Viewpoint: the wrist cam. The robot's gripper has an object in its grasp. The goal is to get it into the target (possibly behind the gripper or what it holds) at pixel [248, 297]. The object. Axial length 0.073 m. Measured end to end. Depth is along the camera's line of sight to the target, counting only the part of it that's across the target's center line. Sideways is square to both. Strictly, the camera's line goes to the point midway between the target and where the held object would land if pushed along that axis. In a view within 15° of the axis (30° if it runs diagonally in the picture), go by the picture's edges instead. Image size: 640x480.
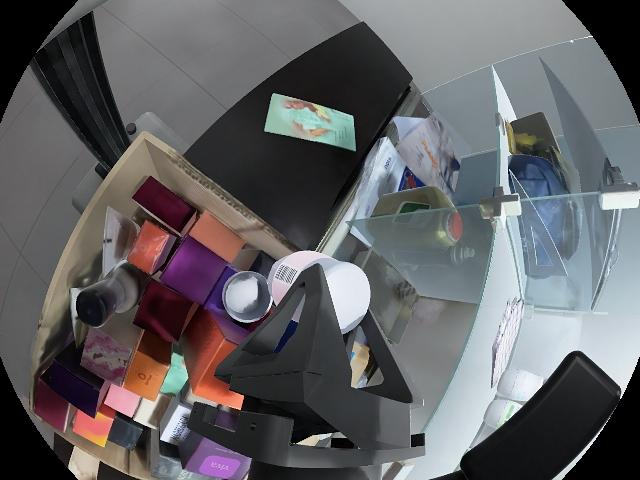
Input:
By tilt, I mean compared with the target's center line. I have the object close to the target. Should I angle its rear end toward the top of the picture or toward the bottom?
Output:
Top

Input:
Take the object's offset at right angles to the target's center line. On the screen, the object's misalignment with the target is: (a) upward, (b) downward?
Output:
(a) upward

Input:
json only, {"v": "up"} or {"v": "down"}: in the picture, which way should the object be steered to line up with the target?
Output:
{"v": "down"}

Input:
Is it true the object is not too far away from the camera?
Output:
No

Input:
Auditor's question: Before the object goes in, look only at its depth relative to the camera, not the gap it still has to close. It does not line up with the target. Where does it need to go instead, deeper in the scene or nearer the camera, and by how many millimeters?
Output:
Nearer the camera, 12 mm

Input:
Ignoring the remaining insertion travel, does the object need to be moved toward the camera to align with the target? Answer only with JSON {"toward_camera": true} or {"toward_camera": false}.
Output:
{"toward_camera": true}
